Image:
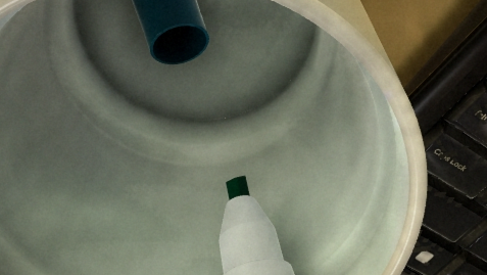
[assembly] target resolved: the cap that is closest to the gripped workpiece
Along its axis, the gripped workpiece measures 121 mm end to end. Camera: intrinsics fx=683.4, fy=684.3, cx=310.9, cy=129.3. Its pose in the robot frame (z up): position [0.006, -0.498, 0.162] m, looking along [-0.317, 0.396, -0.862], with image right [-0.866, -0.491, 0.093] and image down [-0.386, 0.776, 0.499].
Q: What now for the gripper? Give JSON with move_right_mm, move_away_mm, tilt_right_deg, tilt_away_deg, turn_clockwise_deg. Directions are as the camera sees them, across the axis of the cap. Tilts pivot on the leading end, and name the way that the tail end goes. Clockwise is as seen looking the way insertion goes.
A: {"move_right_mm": -2.3, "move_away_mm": -6.7, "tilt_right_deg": 7, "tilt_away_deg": 4, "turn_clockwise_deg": 0}

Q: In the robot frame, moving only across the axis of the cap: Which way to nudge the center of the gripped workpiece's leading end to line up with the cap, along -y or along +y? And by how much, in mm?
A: 3.2 mm -y

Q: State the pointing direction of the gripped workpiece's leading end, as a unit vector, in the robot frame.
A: [0.34, -0.29, -0.89]

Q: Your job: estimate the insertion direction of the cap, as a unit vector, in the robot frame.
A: [0.46, -0.26, -0.85]

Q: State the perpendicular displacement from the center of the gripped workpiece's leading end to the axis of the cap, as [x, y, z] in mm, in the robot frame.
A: [5.1, -3.2, 3.8]
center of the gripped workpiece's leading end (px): (236, 175)
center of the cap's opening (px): (180, 44)
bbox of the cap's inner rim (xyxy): [153, 25, 206, 62]
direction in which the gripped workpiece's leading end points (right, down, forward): [-0.23, -0.80, 0.55]
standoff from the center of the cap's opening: 34.6 mm
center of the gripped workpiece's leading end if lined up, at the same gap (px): (222, 165)
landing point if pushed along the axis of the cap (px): (194, 58)
